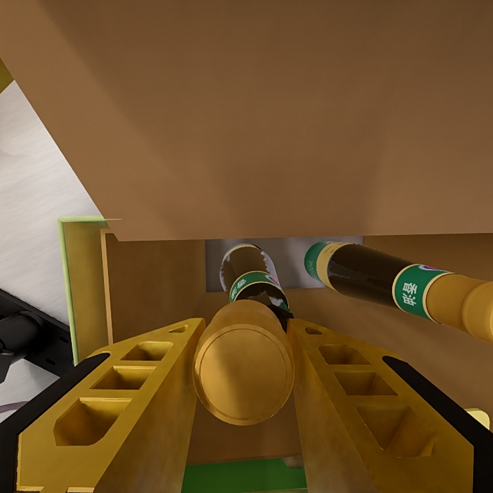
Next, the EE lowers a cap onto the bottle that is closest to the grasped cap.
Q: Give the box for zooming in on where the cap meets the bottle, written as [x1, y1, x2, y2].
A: [160, 270, 360, 470]
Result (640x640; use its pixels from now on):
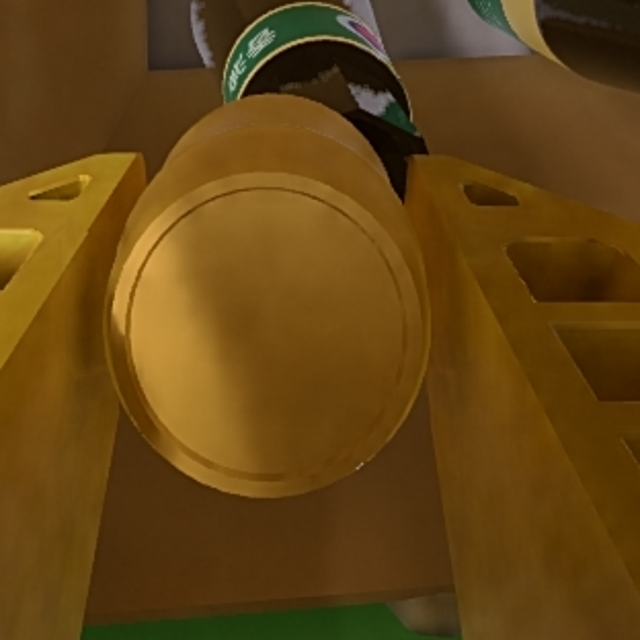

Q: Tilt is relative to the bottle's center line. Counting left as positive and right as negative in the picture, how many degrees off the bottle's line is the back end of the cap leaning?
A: 3°

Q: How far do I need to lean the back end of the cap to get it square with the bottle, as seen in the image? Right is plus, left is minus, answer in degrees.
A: 3°

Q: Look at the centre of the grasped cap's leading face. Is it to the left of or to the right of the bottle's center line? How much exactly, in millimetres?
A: Left, 11.2 mm

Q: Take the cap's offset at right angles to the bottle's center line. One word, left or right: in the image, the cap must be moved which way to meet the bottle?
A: right

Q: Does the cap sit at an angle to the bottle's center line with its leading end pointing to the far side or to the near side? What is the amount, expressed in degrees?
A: Far side, 9°

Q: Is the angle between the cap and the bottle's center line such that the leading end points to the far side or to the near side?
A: Far side

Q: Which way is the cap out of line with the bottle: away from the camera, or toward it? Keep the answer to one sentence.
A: It is out of line toward the camera.

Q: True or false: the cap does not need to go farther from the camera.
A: False

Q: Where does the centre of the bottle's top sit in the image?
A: (350, 202)

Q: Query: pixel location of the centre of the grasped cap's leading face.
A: (273, 213)

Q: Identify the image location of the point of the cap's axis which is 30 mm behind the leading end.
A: (267, 312)

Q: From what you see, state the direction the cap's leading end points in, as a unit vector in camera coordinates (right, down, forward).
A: [0.02, 0.07, 1.00]

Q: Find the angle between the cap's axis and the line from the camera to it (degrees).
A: 18°

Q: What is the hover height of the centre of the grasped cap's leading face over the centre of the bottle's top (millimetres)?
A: 4.0 mm

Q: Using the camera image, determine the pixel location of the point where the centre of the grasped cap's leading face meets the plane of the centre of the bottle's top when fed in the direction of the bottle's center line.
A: (272, 201)

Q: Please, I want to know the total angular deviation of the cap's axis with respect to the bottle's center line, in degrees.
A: 9°
